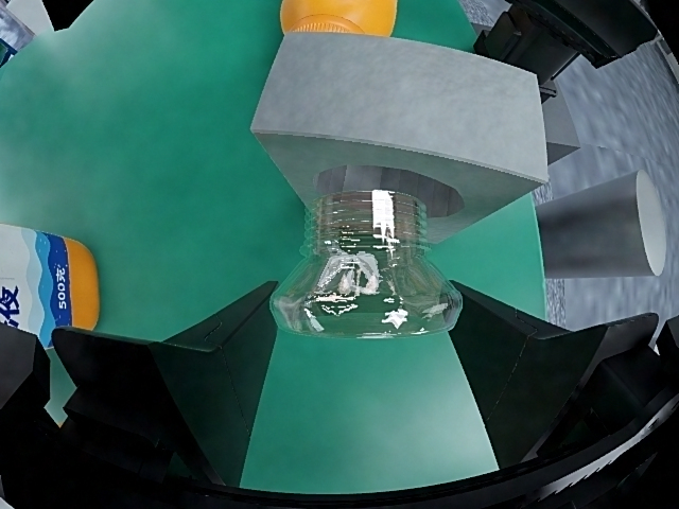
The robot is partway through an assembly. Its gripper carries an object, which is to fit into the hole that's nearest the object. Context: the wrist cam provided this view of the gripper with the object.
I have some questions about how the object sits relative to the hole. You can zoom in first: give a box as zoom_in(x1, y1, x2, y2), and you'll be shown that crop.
zoom_in(210, 140, 520, 450)
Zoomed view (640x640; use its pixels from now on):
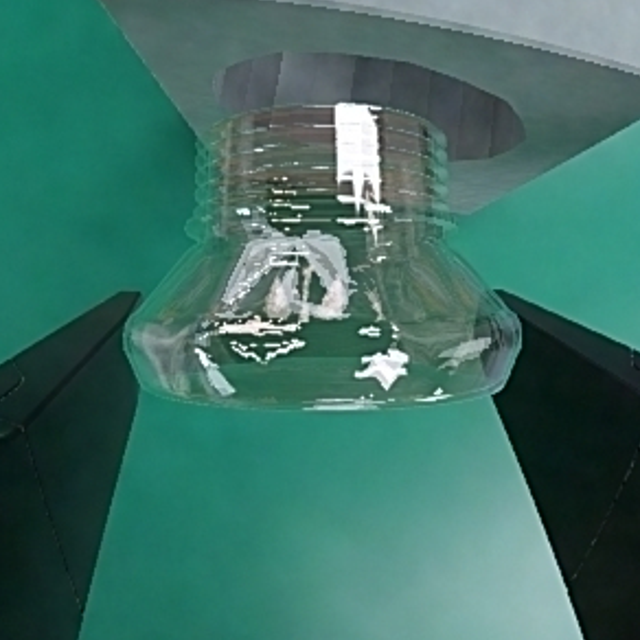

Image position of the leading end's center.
[321, 145]

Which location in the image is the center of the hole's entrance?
[367, 118]

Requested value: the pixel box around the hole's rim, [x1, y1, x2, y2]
[212, 51, 524, 161]

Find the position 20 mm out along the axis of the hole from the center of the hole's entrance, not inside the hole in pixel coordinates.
[350, 229]

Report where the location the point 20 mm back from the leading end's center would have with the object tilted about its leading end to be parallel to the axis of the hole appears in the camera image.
[302, 256]

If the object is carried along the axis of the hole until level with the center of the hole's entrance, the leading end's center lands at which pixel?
[326, 113]

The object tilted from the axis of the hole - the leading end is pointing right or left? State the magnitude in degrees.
left, 10°

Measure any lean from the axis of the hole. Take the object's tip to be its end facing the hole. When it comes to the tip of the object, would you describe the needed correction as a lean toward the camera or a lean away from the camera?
Toward

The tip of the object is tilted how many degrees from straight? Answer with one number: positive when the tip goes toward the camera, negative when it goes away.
-3°
